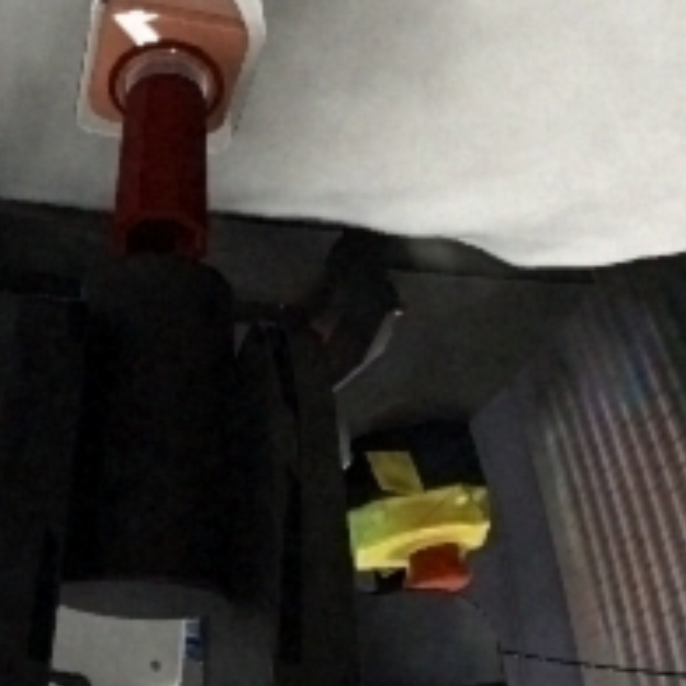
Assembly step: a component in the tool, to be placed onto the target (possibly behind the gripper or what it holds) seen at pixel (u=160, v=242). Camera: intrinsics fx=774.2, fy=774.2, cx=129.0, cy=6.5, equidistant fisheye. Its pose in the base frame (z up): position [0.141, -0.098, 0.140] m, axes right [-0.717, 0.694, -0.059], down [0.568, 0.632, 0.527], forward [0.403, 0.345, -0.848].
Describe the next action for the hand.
Move the component 4.4 mm away from the camera. Then push it straight on.
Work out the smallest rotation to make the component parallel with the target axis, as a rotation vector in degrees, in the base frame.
[0, -1, 0]
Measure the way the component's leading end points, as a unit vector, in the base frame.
[-0.02, 0.00, -1.00]
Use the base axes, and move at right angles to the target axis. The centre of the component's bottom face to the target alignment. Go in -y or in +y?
+y
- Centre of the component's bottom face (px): [157, 297]
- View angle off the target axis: 49°
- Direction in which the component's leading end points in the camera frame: [0.07, -0.54, 0.84]
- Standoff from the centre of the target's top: 11.9 mm
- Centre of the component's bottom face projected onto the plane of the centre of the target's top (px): [161, 219]
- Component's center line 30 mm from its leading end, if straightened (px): [145, 554]
